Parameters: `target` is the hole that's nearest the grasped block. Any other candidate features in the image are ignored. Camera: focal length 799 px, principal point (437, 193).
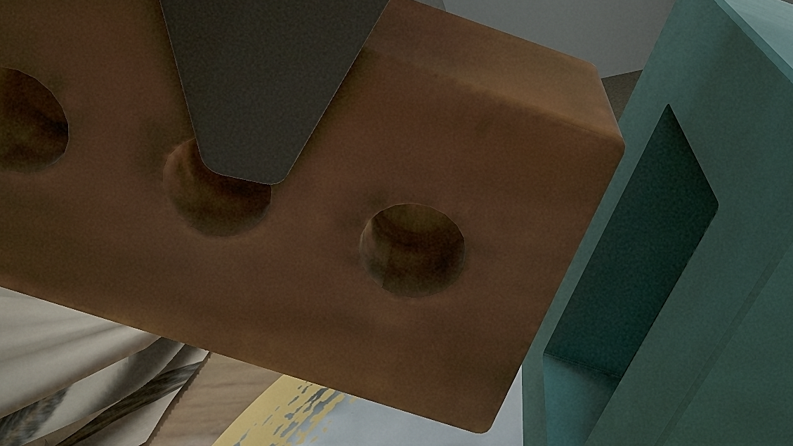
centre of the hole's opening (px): (611, 296)
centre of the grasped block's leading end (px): (545, 247)
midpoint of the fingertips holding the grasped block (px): (277, 138)
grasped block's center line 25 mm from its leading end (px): (398, 198)
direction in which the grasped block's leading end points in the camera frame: [0.95, 0.32, 0.08]
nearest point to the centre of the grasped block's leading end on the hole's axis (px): (533, 271)
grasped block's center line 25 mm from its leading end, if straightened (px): (398, 199)
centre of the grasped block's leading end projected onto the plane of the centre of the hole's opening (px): (624, 273)

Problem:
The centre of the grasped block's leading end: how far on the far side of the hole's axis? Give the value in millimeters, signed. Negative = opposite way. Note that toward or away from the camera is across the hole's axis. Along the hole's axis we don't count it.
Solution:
-2.9

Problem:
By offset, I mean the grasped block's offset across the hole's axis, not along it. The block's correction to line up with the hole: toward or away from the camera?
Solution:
Away

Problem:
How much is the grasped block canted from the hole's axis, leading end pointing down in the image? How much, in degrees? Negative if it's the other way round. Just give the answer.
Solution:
0.2

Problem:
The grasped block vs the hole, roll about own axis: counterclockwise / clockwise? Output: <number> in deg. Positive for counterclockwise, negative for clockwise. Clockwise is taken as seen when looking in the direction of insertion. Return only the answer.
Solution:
1.3

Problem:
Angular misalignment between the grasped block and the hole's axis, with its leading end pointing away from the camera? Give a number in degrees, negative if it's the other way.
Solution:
0.5

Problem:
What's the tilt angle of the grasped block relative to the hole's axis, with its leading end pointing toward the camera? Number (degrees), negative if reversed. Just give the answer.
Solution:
-0.5
